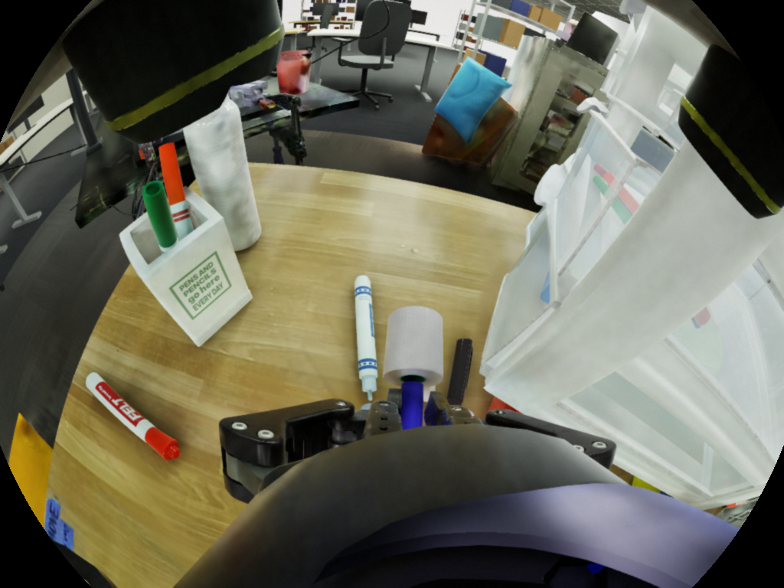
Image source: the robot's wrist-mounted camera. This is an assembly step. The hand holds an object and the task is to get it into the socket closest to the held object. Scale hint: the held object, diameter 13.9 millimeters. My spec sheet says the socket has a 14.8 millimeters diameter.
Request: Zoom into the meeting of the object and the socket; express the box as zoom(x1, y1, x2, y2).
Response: zoom(360, 350, 460, 450)
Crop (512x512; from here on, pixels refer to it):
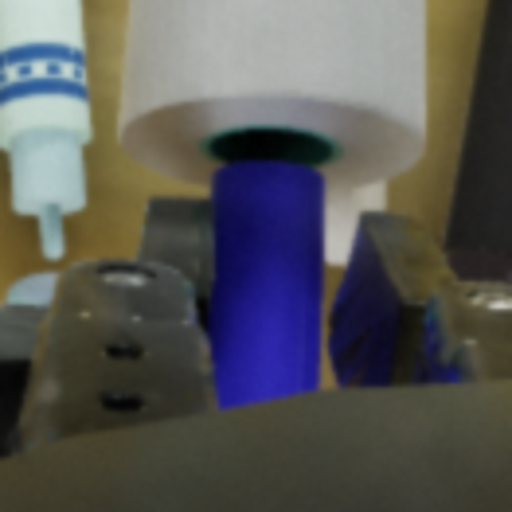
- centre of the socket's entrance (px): (271, 149)
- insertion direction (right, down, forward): [0.07, -0.81, 0.58]
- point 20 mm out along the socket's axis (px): (262, 313)
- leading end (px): (268, 177)
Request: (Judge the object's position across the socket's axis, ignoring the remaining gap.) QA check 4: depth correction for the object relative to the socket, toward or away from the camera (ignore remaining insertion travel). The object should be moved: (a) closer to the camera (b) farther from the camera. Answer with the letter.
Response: a
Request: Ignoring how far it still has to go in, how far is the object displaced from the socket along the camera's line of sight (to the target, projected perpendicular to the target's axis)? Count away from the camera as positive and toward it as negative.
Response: +3 mm
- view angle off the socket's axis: 71°
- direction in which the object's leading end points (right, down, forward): [0.07, -0.81, 0.58]
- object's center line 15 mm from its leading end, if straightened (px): (262, 298)
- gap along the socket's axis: 2 mm
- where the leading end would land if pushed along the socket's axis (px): (269, 158)
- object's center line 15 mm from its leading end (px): (262, 298)
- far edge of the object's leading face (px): (267, 194)
